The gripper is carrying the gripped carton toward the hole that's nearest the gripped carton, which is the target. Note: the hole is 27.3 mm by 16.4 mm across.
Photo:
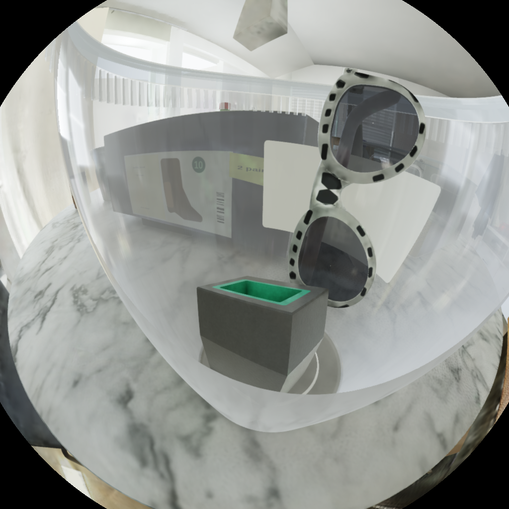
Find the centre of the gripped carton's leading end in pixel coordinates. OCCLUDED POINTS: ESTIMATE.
(259, 34)

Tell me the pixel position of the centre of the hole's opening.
(260, 289)

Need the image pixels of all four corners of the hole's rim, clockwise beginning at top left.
(218, 287), (246, 280), (303, 290), (280, 302)

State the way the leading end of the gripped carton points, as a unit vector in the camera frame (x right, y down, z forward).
[-0.09, 0.99, 0.08]

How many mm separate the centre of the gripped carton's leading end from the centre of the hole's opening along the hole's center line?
129.5 mm

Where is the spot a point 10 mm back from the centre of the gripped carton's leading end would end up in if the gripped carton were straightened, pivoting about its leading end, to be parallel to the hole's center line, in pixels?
(259, 26)

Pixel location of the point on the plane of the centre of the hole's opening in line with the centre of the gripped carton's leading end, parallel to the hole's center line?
(259, 289)

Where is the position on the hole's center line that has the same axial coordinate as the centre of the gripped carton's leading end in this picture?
(260, 35)

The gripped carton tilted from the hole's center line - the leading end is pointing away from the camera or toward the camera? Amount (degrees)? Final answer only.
1° toward
